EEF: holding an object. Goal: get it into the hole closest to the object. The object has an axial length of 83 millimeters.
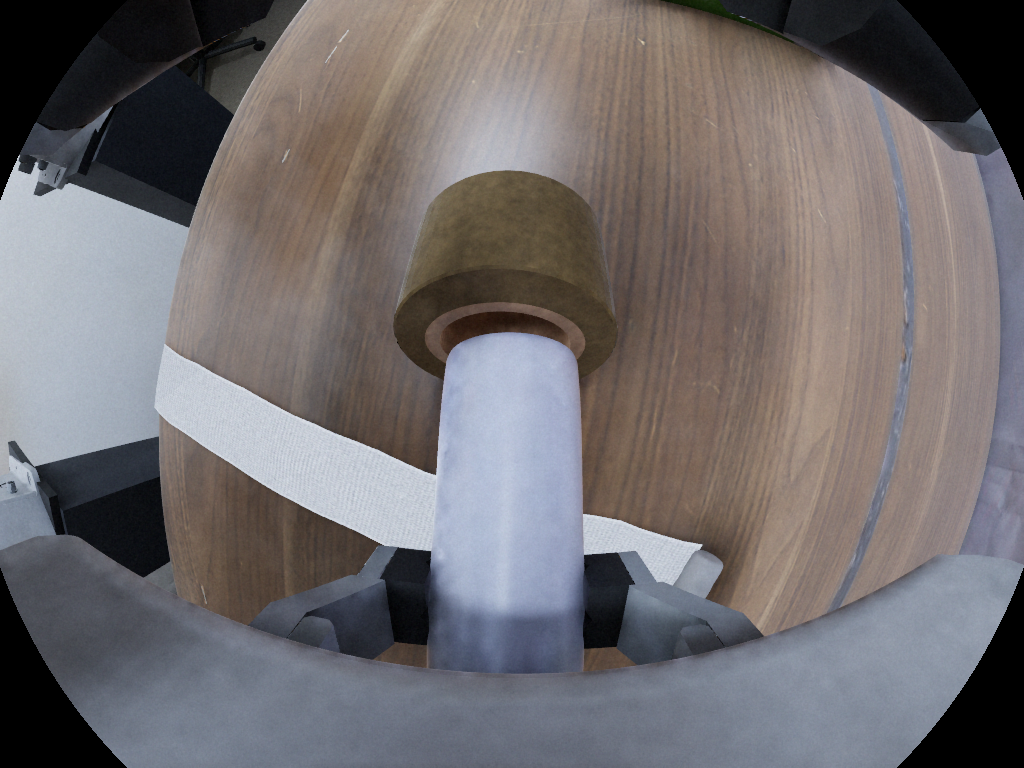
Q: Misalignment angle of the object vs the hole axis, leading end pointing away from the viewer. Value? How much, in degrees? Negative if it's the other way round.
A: -1

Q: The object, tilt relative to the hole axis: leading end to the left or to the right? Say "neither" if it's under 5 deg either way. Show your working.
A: Leading end at [512, 360]
50 mm back along its center line: [507, 554]
If it were straight, that would be at [505, 554]
The difference has a component of 2.8 px to the right
At about 4.41 px/mm, that's 2.8 / 4.41 = 0.6 mm
Its tail end leans asin(0.6 / 50) = 1° that way, so its leading end points to the left
=> neither
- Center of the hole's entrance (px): [504, 345]
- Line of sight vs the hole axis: 58 deg
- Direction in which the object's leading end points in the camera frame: [0.02, -0.90, 0.43]
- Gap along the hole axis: 4.3 mm
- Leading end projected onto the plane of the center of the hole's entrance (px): [512, 347]
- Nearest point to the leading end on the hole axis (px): [504, 359]
